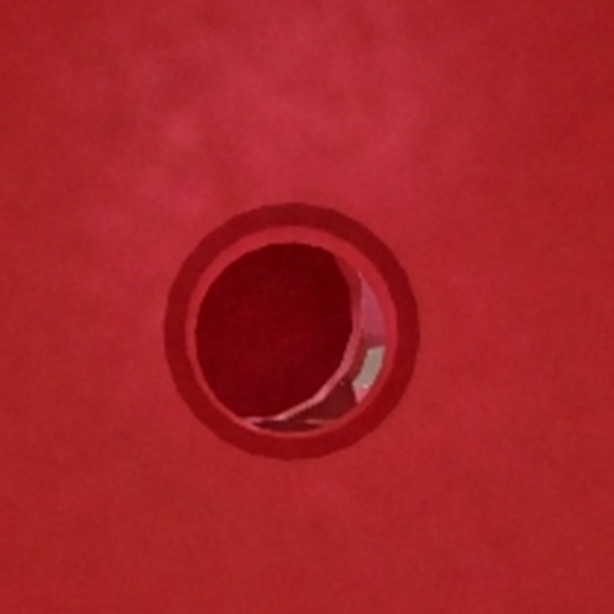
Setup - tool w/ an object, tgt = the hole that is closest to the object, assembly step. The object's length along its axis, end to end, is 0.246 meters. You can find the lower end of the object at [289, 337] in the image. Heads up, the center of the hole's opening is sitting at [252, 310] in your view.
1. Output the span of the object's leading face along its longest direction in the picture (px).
191

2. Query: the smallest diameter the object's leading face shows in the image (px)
189

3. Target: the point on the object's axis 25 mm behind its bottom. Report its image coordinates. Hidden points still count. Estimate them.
[291, 332]

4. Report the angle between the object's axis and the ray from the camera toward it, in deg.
1

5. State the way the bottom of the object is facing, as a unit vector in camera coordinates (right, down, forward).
[-0.04, -0.07, 1.00]

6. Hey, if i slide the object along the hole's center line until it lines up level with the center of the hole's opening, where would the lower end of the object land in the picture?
[289, 338]

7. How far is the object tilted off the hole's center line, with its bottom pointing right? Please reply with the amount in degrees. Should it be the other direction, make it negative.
1

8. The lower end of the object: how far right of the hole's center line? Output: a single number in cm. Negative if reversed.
0.4

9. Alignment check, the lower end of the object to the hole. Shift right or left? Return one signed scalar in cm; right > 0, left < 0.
-0.4

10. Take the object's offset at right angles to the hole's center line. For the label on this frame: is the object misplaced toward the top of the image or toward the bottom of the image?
Bottom

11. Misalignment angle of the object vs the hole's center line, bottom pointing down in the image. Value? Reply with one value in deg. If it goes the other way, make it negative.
0

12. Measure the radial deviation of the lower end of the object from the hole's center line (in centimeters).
0.4
